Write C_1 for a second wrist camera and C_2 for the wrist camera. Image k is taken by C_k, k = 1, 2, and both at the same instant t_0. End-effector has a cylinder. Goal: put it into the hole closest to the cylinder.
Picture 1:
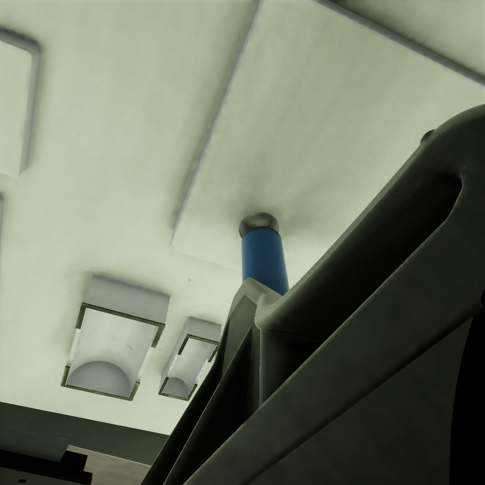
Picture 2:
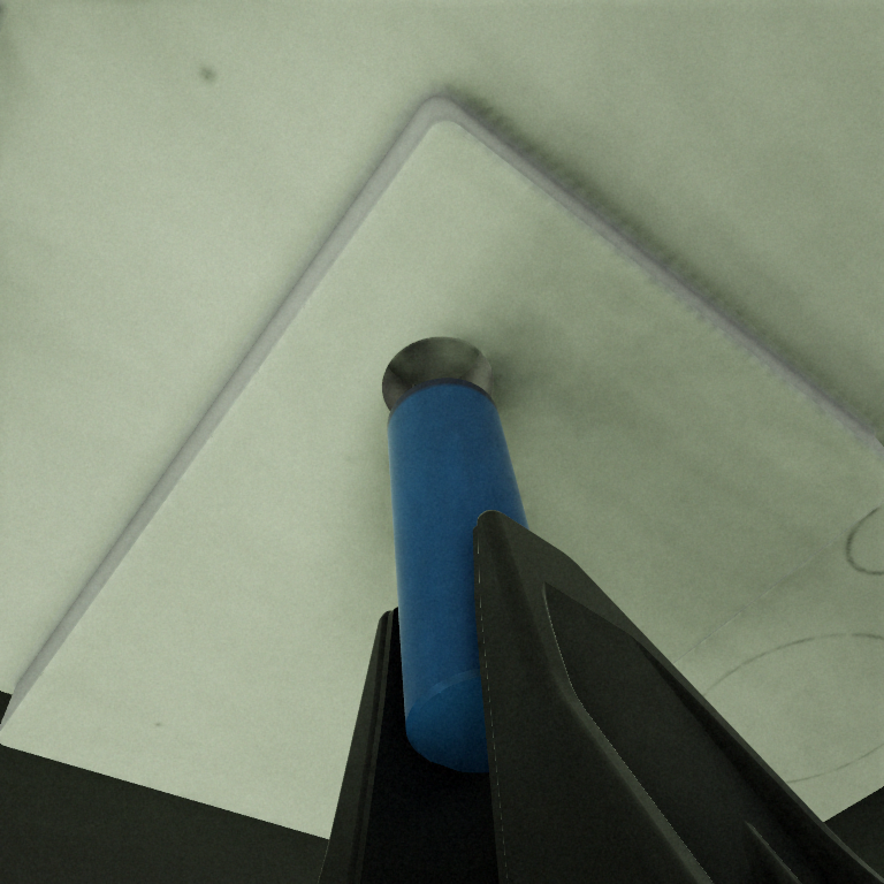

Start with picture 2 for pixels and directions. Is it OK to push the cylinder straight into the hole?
Yes. It's lined up and straight, so slide it straight in.
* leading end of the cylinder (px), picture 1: (261, 242)
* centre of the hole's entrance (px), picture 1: (259, 229)
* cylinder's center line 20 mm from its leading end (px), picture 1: (264, 274)
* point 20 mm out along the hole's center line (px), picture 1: (261, 259)
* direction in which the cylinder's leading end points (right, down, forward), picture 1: [-0.01, -0.58, 0.81]
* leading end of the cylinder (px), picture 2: (443, 424)
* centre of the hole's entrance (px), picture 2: (438, 386)
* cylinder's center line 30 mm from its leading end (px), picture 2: (468, 574)
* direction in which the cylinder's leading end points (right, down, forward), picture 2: [-0.10, -0.58, 0.81]
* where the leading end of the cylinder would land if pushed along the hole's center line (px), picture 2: (437, 389)
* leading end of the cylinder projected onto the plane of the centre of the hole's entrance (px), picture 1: (260, 229)
